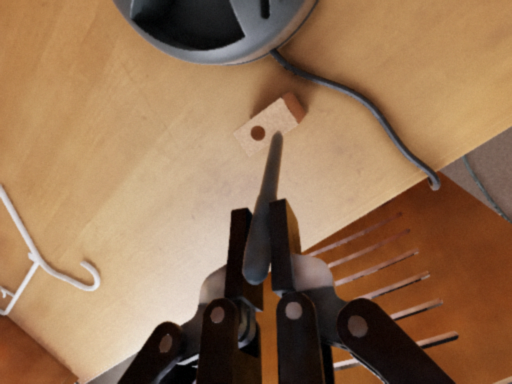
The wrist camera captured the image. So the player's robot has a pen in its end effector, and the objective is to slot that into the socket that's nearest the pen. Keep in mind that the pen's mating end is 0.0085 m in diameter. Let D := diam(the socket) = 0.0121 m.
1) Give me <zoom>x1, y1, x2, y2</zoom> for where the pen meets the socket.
<zoom>220, 70, 320, 170</zoom>
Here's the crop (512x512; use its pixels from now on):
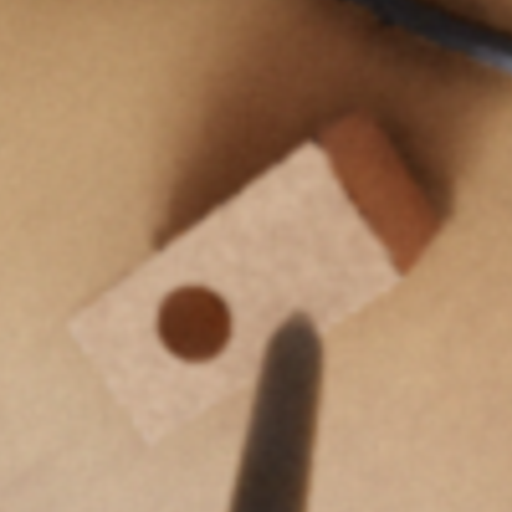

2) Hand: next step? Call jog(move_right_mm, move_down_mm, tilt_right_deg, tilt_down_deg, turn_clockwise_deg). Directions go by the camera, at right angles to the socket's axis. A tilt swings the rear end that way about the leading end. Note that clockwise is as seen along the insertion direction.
jog(-18.6, 4.4, -9, -7, 0)
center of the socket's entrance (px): [194, 324]
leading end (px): [300, 315]
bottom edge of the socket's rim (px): [193, 363]
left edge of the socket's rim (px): [156, 321]
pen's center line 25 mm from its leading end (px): [289, 382]
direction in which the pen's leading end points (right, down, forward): [0.13, -0.53, 0.84]
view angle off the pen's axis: 20°
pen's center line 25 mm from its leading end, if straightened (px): [260, 358]
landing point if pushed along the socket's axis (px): [313, 302]
